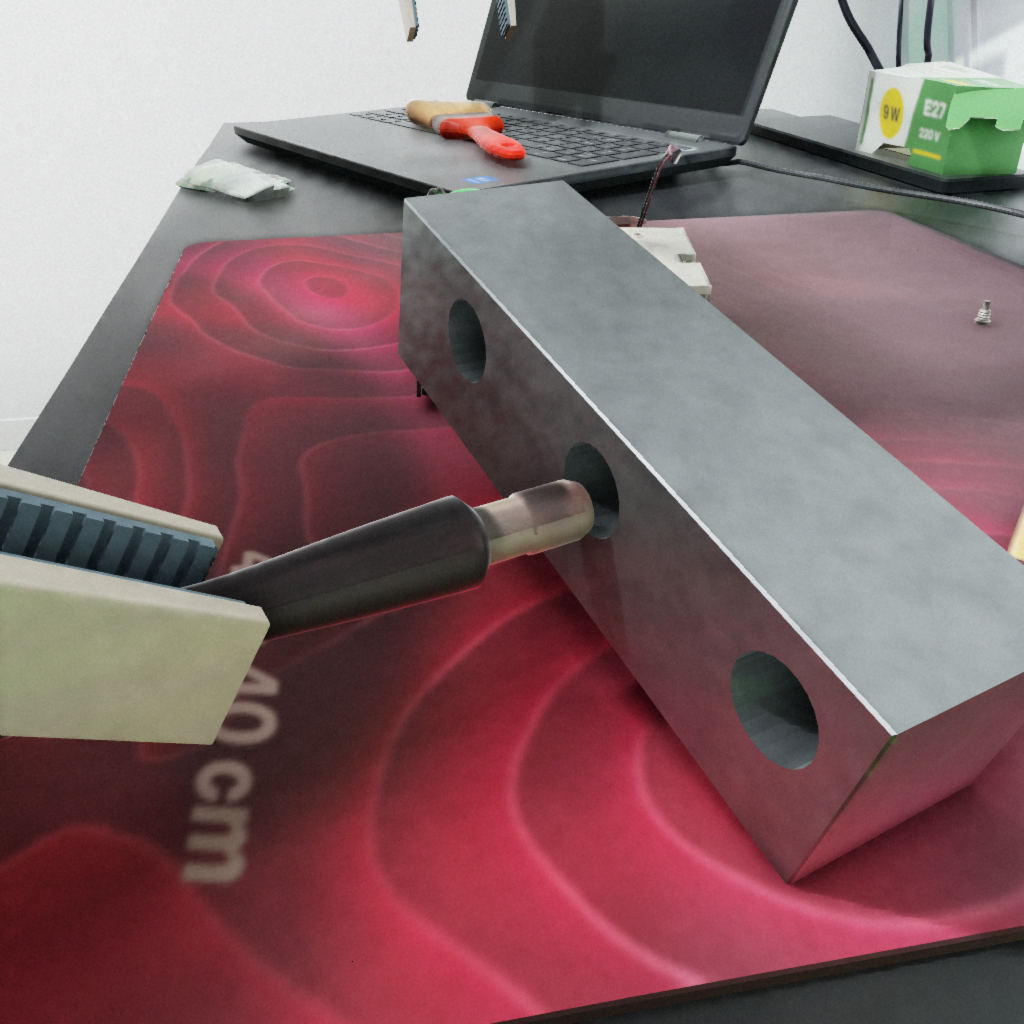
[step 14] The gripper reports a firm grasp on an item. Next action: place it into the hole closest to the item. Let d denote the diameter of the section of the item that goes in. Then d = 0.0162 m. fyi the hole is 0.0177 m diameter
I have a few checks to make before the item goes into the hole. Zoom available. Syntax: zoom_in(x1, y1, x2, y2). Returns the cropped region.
zoom_in(280, 290, 680, 690)
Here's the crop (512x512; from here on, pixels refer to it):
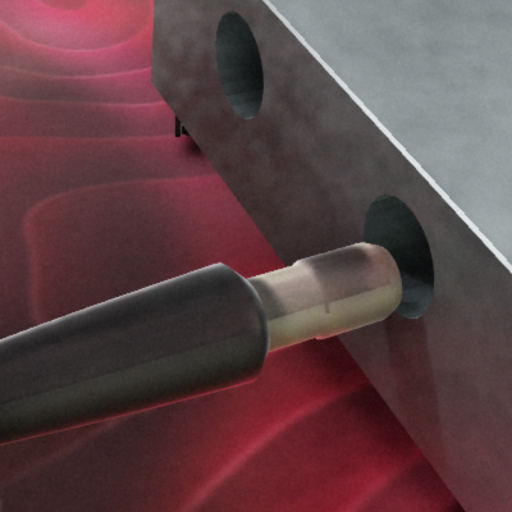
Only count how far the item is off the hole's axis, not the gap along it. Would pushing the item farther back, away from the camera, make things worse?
Yes
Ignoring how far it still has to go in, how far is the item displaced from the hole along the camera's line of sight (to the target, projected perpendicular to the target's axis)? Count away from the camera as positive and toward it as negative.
+1.9 mm
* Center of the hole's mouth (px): (397, 257)
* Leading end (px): (384, 277)
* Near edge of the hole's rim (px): (429, 247)
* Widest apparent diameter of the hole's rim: 128 px
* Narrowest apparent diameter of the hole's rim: 63 px
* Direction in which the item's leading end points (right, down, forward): [0.88, -0.25, 0.41]
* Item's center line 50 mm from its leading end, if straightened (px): (37, 377)
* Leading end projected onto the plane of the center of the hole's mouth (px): (395, 274)
